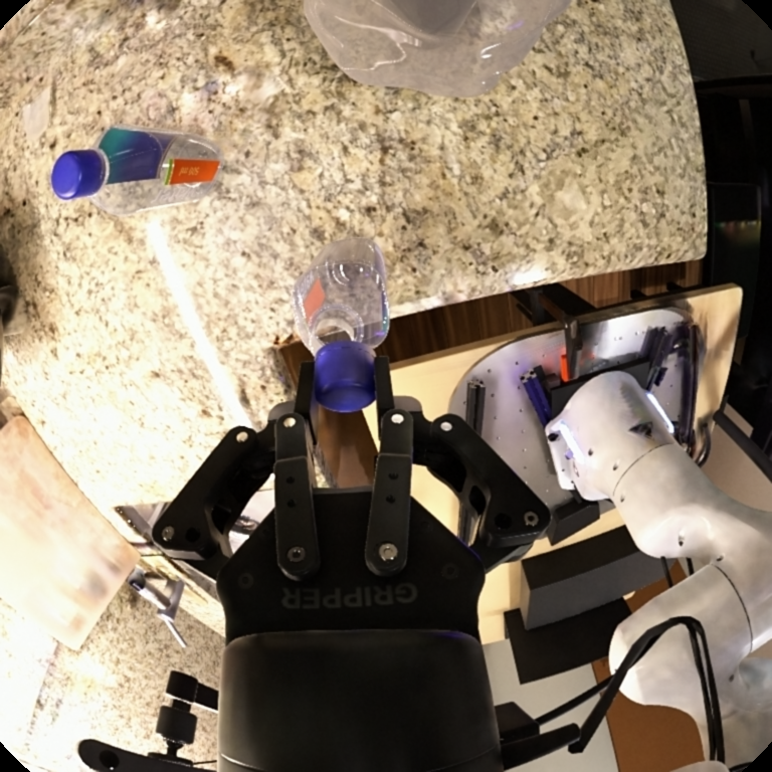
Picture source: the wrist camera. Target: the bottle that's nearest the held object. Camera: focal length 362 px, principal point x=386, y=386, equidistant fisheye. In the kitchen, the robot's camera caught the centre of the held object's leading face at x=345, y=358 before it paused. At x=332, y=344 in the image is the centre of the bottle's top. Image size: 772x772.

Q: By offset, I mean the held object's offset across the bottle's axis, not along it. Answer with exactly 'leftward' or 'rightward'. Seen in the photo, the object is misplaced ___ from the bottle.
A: rightward
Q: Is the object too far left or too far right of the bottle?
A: right
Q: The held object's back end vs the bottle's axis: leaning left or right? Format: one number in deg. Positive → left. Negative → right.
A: -10
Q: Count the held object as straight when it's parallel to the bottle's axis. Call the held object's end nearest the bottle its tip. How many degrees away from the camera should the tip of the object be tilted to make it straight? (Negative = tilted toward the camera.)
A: 27°
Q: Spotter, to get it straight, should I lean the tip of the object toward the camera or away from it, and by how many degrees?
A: Away from the camera, 27°
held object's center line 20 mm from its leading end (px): x=346, y=394
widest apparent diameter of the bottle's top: 47 px
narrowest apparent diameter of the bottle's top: 42 px
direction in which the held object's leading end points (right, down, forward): [-0.08, -0.87, 0.49]
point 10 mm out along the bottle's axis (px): x=330, y=352
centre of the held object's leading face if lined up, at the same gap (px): x=328, y=357
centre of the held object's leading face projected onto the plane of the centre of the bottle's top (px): x=347, y=345
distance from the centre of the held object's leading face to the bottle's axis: 8.3 mm
